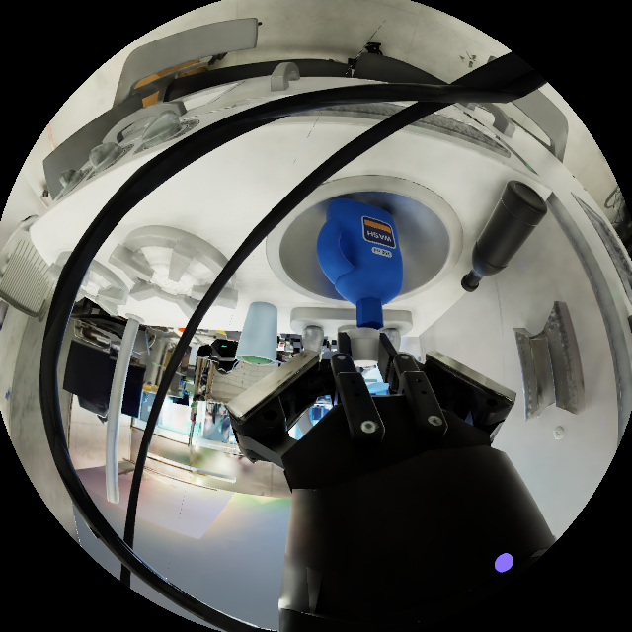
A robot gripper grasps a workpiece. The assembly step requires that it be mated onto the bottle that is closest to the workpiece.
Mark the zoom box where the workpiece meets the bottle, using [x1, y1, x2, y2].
[310, 280, 410, 380]
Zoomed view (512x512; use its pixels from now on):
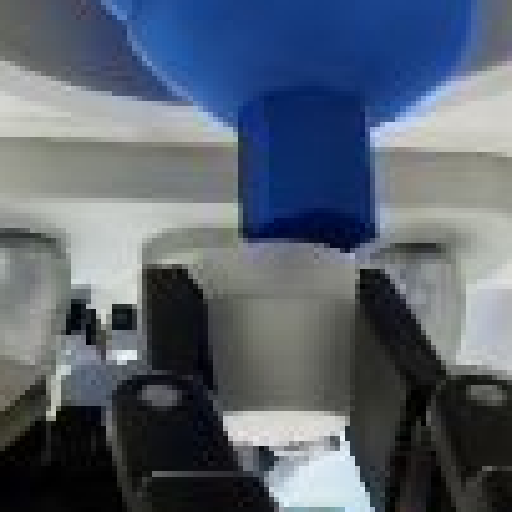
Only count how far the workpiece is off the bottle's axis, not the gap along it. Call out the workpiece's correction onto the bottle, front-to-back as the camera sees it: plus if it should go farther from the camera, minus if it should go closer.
-6 mm
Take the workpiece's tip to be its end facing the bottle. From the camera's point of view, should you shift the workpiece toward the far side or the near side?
The near side
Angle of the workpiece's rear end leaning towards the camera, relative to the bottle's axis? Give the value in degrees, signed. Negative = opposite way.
2
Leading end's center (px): x=269, y=273
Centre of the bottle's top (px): x=309, y=235
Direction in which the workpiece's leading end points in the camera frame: [0.05, -0.90, 0.43]
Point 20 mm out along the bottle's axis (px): x=315, y=373
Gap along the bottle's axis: 3 mm
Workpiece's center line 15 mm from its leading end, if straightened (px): x=272, y=374
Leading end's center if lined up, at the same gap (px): x=310, y=258
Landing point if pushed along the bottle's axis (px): x=269, y=251
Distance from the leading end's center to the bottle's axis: 8 mm
